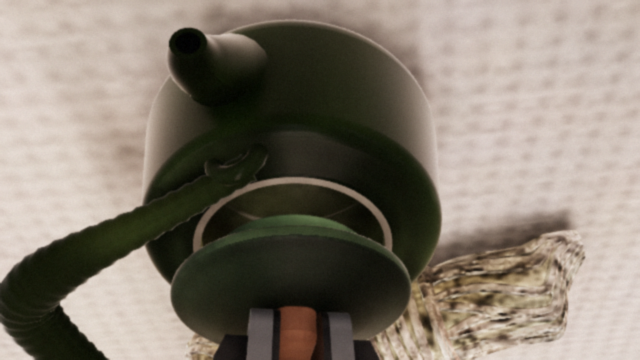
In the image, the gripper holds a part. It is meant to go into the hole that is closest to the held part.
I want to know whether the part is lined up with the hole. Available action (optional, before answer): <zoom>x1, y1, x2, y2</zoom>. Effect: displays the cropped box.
<zoom>150, 50, 460, 360</zoom>
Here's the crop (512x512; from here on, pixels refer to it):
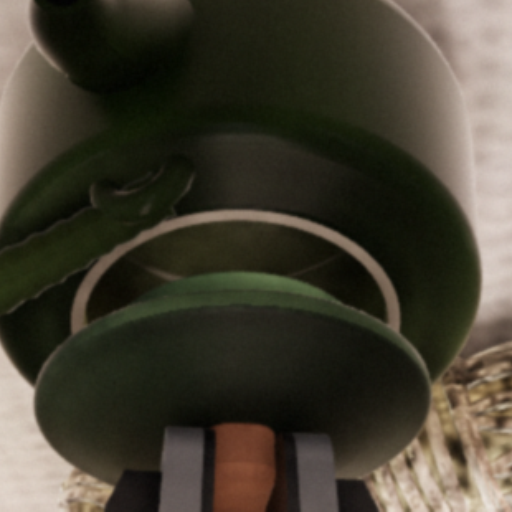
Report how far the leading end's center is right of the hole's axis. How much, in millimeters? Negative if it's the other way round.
-0.4
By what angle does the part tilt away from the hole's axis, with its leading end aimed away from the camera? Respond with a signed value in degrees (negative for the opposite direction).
-6.9
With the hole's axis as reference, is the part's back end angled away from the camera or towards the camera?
away
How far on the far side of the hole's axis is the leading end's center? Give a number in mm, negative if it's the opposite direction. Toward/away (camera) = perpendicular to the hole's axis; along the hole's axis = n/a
-2.8
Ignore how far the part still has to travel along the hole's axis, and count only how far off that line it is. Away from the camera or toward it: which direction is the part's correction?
Away from the camera.
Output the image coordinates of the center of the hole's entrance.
(237,335)
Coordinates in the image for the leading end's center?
(234,349)
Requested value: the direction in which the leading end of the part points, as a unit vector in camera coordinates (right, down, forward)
[-0.05, -0.74, 0.67]
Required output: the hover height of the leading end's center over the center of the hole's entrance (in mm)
5.6 mm
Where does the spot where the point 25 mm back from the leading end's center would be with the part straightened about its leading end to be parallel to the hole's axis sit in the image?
(235,484)
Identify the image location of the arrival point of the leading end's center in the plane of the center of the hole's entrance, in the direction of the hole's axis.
(234,324)
